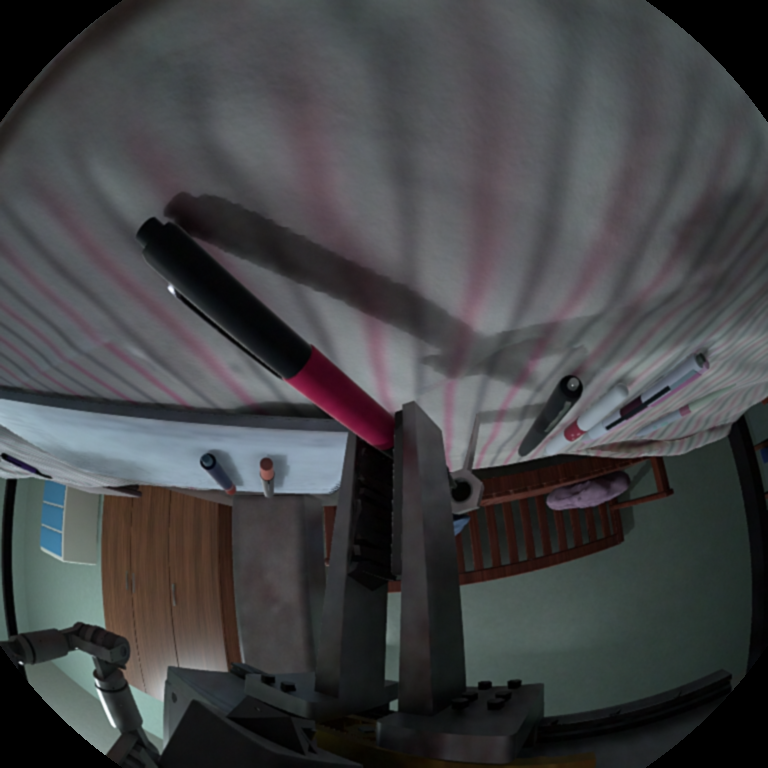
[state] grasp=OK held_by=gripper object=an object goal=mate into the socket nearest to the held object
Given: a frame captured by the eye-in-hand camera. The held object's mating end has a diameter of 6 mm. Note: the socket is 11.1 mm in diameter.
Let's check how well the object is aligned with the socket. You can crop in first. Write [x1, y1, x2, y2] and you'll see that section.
[410, 440, 510, 540]
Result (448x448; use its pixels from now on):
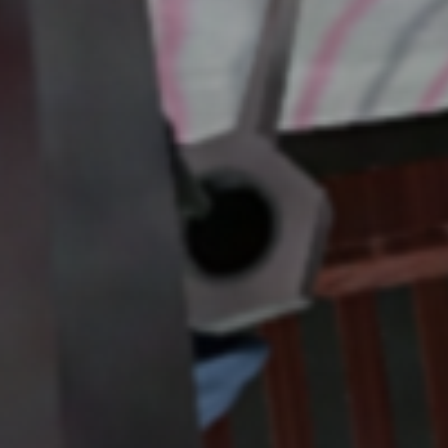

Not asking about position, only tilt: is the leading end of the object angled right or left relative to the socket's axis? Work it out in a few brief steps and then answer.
Leading end at [200, 207]
10 mm back along its center line: [158, 175]
If it were straight, that would be at [186, 196]
The difference has a component of 27.9 px left
At about 10.97 px/mm, that's 27.9 / 10.97 = 2.5 mm
Its rear end leans asin(2.5 / 10) = 14° that way, so its leading end points right
Answer: Right

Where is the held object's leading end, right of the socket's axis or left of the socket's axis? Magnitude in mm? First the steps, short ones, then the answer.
Leading end at [200, 207], socket at [222, 226]
Gap along the axis ≈ 17.6 mm
Pushed straight in, it lands at [222, 223]
Its miss has a component of 0.3 px left
Scale that way ≈ 9.19 px/mm
Offset = 0.3 / 9.19 = 0.0 mm
Answer: 0.0 mm
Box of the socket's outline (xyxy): [171, 175, 273, 277]
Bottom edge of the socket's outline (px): [224, 277]
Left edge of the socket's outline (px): [171, 230]
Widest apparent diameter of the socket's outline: 104 px
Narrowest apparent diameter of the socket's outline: 99 px
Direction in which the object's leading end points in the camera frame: [0.56, 0.54, 0.63]
